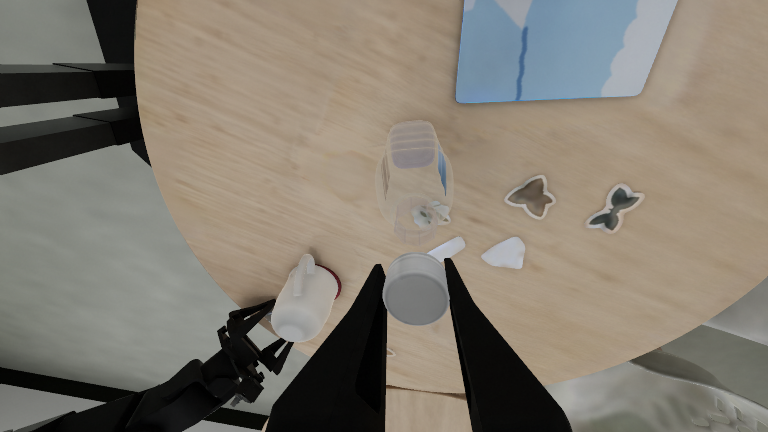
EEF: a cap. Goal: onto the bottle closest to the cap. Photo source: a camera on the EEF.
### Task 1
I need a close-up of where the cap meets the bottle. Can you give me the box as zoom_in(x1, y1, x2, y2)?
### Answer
zoom_in(350, 200, 500, 350)
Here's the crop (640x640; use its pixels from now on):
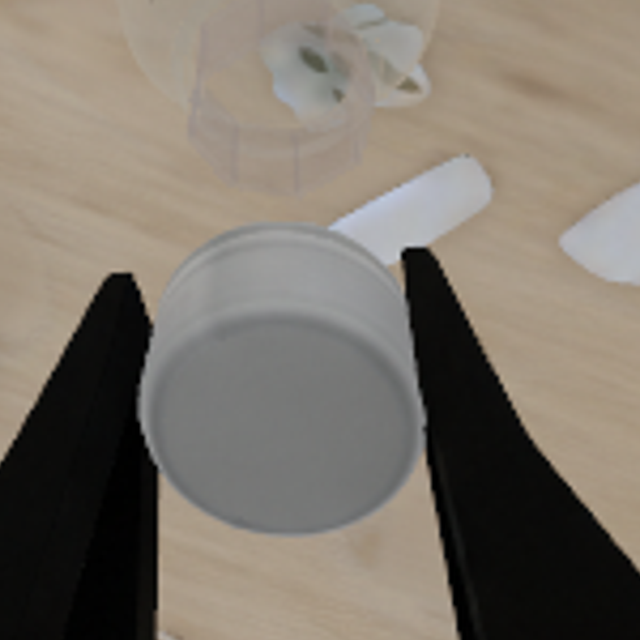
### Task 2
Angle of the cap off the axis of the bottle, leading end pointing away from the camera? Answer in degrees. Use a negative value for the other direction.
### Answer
8
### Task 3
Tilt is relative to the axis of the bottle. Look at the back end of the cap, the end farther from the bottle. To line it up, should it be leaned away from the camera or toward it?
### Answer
Away
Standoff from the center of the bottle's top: 25 mm
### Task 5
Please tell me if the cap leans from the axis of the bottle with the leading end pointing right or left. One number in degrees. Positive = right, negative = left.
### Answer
2
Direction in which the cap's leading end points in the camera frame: [0.13, -0.35, 0.93]
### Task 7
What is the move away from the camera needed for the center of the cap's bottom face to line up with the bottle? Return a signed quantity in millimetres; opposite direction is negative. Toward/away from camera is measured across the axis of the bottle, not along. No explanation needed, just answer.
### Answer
-15
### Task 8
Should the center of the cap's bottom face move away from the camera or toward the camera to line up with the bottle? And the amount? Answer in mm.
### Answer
Toward, 15 mm
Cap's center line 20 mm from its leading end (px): [281, 421]
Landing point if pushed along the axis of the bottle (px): [280, 210]
